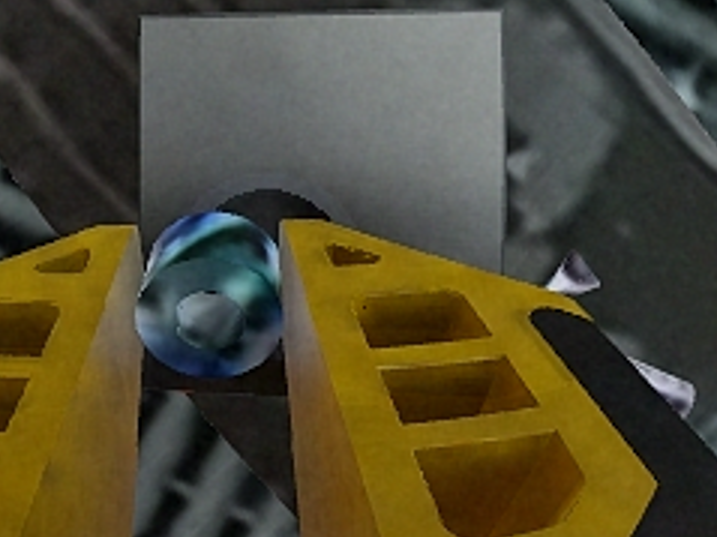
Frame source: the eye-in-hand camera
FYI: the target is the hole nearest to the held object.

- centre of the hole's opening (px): (267, 267)
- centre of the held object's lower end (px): (215, 267)
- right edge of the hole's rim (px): (347, 268)
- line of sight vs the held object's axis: 31 degrees
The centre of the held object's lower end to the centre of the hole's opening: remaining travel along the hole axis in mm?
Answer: Unclear from nearly end-on: probably 3 to 16 mm. A look from the side would help.
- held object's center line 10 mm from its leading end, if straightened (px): (203, 283)
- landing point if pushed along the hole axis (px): (224, 255)
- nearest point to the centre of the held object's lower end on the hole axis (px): (262, 280)
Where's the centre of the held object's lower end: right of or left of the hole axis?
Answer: left
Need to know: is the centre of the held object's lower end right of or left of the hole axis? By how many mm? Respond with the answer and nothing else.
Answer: 6 mm left
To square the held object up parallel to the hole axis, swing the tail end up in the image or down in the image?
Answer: up
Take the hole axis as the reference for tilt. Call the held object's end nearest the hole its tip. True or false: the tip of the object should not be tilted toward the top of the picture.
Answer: True
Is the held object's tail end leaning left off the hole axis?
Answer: no
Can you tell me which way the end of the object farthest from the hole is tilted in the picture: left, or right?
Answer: Right
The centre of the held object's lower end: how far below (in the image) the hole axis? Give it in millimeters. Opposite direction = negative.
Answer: -2
